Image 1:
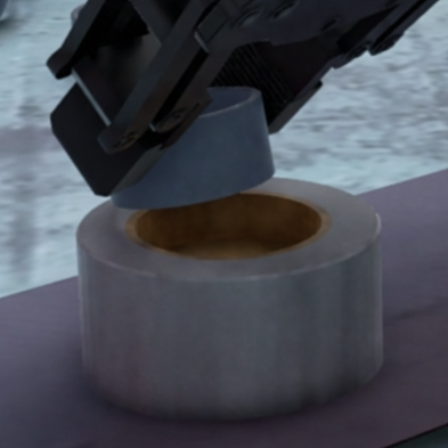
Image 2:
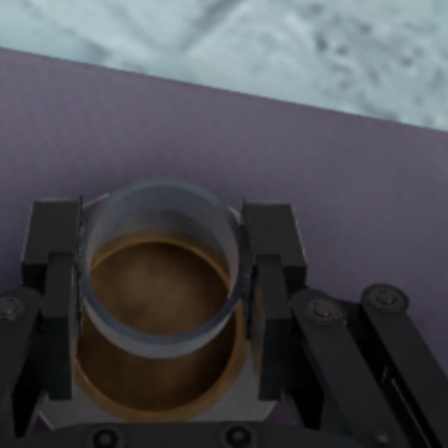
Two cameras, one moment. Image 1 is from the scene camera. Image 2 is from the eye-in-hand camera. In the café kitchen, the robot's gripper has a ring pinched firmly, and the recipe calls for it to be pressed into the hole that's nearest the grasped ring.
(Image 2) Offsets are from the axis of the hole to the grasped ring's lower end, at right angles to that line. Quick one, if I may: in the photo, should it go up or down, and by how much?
Down, 9 mm
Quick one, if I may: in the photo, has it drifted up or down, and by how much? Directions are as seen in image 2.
Up, 9 mm
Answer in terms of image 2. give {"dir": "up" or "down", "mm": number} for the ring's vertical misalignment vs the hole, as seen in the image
{"dir": "up", "mm": 9}
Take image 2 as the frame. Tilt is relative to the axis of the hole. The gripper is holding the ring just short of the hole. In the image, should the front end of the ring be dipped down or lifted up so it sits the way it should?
up
